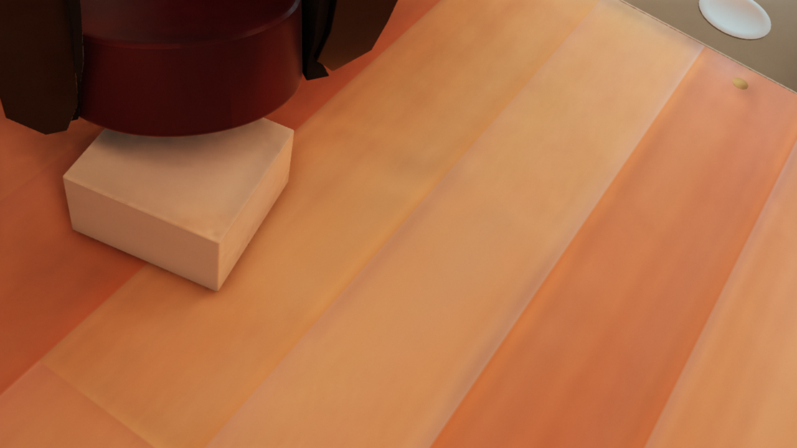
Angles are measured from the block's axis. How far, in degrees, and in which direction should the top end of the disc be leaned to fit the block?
5° to the right
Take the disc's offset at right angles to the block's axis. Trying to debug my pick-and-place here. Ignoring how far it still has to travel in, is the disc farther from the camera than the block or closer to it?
Farther
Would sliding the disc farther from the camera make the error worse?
Yes
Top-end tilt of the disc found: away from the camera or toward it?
The top end is tilted 18° away from the camera.
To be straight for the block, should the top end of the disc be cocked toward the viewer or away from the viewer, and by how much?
Toward the viewer, 18°
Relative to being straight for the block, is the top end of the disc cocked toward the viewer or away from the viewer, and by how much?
Away from the viewer, 18°
